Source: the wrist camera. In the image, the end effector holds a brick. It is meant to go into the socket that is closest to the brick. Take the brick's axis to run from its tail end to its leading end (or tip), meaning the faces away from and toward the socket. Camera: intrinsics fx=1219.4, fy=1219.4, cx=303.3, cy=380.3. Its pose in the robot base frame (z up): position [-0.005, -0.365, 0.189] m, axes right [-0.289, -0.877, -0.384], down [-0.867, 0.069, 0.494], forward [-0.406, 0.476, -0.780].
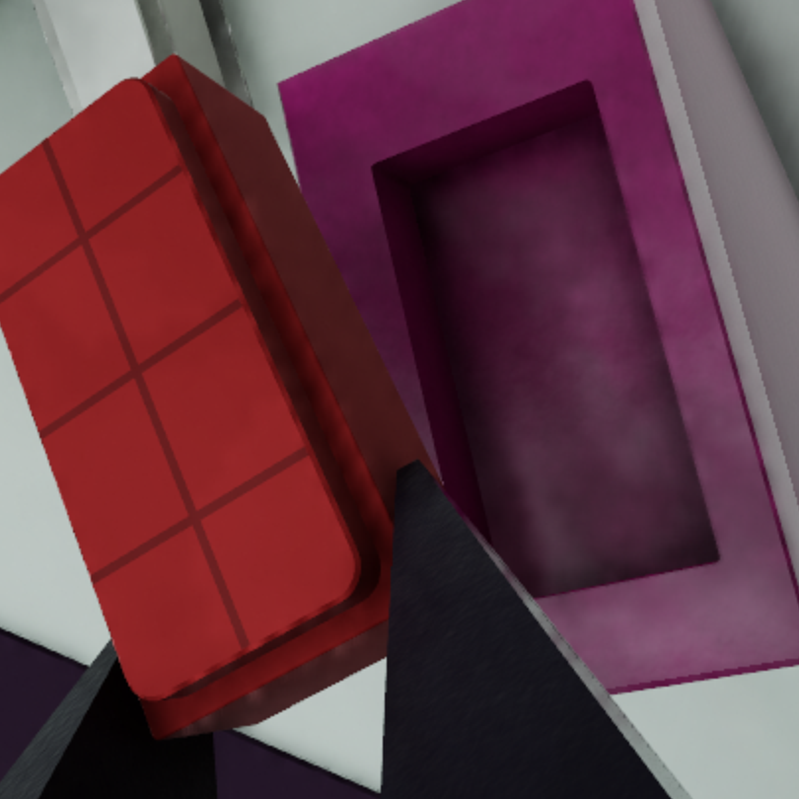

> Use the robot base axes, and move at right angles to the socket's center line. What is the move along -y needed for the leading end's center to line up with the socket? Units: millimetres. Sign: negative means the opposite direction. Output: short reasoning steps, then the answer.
Move down in the image ≈ -13.9 mm, along [-0.80, 0.25, 0.54]
Move farther from the camera ≈ -17.1 mm, along [0.21, 0.97, -0.14]
y: -13.9 × 0.25 + -17.1 × 0.97 = -20.1 mm
=> 20.1

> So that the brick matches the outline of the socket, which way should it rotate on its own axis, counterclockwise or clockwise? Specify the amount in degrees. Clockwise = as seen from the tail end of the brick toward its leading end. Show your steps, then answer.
Across its leading end, its midline runs from [162, 185] to [370, 665]
Matched to the socket, that would run from [217, 155] to [304, 688]
So it's rolled about 15° counterclockwise
=> Clockwise, 15°

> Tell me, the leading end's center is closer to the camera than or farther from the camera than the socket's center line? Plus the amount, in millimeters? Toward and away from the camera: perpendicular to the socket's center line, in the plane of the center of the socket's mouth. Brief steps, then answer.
Leading end at [258, 406], socket at [531, 346]
Gap along the axis ≈ 38.7 mm
Pushed straight in, it lands at [397, 422]
Its miss has a component of 115.6 px farther from the camera
Scale that way ≈ 6.76 px/mm
Offset = 115.6 / 6.76 = 17.1 mm
=> Farther, 17.1 mm

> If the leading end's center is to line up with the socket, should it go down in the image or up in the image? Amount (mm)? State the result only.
Up, 13.9 mm

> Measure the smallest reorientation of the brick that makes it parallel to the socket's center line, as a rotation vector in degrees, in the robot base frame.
[-1, -5, 1]

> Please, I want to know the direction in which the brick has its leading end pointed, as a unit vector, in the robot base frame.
[-0.63, 0.03, -0.78]

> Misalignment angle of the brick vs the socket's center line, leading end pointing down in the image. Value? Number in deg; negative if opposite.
5

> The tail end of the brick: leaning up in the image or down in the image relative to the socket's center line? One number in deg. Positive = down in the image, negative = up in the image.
-5

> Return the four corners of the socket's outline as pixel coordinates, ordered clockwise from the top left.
[370, 164], [590, 77], [721, 561], [472, 612]

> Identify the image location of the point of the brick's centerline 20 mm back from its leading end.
[160, 378]

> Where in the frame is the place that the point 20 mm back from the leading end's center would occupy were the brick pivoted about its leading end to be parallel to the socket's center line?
[155, 394]
